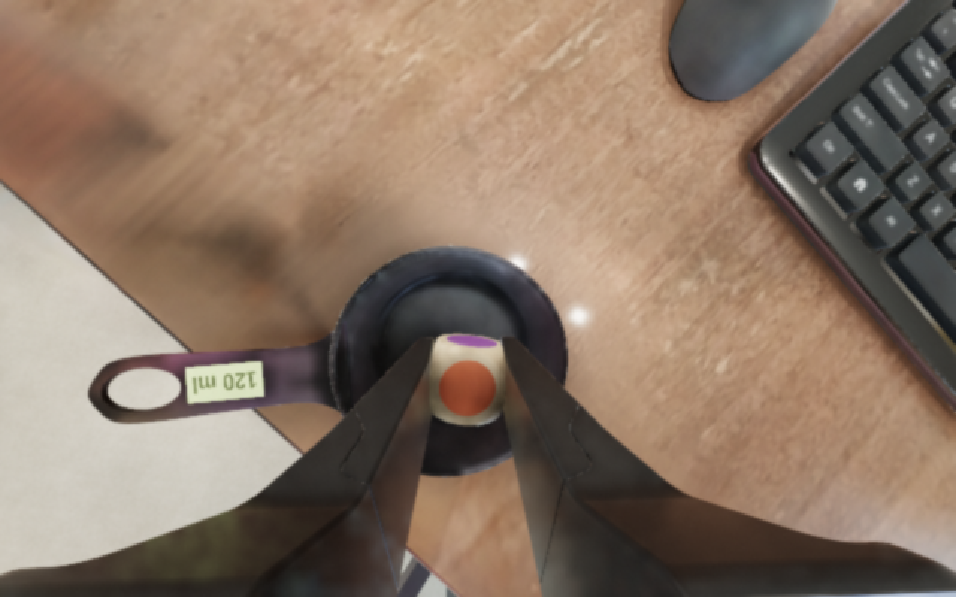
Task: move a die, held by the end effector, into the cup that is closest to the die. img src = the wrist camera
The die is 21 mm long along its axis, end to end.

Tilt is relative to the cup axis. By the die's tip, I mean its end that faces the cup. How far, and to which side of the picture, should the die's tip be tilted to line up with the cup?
3.4° to the left
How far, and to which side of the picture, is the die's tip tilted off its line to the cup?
3.4° to the right
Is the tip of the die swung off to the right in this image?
Yes.
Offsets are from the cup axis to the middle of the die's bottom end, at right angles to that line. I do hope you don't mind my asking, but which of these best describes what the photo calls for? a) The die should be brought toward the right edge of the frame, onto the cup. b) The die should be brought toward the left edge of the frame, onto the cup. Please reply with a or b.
b
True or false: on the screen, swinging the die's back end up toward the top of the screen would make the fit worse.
False
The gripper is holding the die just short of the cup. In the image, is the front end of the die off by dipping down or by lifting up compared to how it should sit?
up
